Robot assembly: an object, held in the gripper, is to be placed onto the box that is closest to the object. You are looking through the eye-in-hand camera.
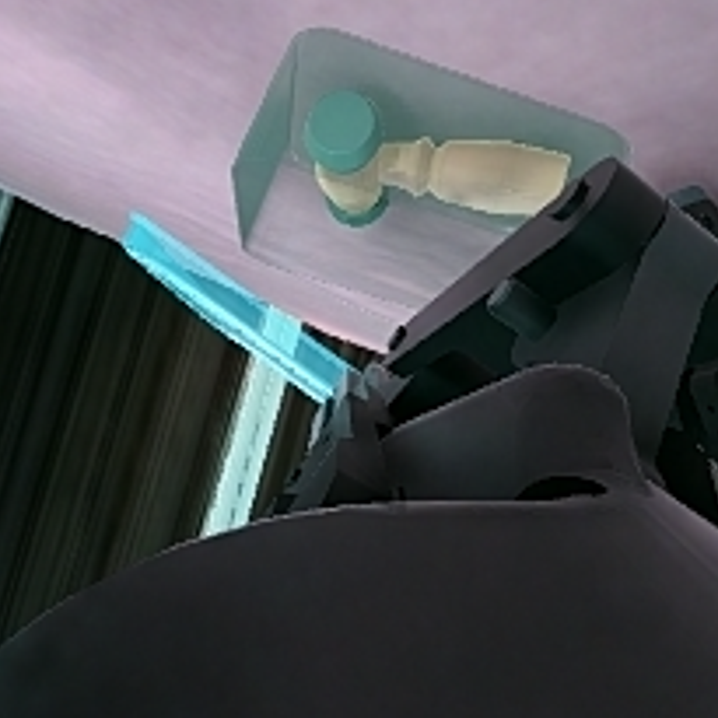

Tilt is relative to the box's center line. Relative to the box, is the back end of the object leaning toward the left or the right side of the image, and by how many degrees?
Toward the left side, 21.7 degrees
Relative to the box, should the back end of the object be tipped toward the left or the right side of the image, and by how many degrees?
Toward the right side, 21.7 degrees
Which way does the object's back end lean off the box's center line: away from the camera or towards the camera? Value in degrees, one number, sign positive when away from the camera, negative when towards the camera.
1.4
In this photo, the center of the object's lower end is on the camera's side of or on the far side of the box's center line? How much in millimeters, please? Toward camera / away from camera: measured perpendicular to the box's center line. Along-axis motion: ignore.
Hard to tell from this view: somewhere between 1.0 mm to the camera's side and 16.0 mm to the far side. A closer look or another angle would help.
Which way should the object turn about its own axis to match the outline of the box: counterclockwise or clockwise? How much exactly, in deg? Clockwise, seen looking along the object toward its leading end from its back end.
Clockwise, 9.6°
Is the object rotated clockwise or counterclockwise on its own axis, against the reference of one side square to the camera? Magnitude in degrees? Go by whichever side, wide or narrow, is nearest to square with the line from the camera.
Counterclockwise, 8.6°
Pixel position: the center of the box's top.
(405,265)
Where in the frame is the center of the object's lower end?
(316,362)
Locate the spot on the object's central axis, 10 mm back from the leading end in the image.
(301,382)
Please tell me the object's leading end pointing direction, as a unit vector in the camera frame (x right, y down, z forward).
[0.59, -0.81, 0.03]
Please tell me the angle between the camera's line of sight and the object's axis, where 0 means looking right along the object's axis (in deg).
85.3°
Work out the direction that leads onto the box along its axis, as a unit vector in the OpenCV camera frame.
[0.25, -0.97, 0.05]
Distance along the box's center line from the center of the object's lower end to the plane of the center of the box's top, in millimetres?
44.1 mm
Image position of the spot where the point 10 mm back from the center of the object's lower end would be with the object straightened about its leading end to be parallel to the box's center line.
(310,386)
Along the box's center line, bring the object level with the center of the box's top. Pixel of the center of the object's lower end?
(344,255)
